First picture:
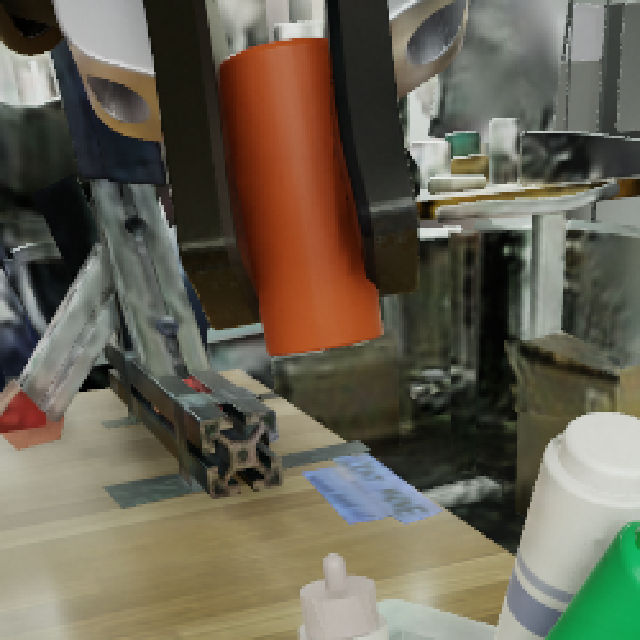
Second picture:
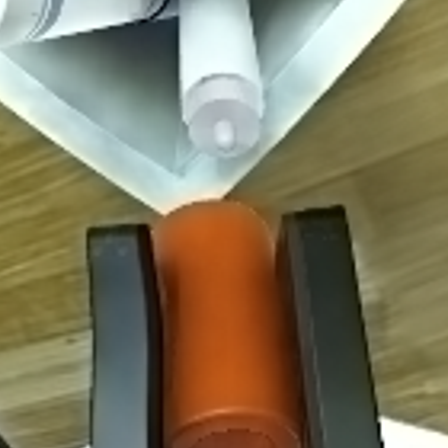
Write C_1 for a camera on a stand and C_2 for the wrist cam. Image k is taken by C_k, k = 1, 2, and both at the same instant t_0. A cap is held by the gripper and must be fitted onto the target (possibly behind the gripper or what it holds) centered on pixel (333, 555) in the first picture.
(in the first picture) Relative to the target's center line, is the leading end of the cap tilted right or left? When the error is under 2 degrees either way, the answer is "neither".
Right
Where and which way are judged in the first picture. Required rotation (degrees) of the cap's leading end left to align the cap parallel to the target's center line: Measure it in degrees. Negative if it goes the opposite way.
5
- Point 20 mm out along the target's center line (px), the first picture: [322, 425]
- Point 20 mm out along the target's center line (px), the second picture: [222, 212]
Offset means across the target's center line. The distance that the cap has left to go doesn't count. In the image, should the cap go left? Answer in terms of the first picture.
Yes
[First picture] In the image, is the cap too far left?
No
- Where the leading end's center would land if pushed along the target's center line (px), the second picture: [216, 134]
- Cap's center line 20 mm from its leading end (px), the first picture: [298, 176]
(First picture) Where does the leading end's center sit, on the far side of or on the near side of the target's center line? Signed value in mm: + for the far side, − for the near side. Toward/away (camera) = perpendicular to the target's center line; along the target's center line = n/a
-2.1
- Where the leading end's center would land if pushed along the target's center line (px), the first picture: [341, 560]
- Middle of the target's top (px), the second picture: [225, 145]
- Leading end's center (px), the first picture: [325, 345]
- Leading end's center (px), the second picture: [209, 245]
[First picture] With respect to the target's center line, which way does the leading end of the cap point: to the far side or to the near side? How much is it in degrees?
7 degrees to the near side
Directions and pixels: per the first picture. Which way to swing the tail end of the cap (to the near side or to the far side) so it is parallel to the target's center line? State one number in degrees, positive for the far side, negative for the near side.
-7
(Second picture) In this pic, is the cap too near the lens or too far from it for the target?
Too near
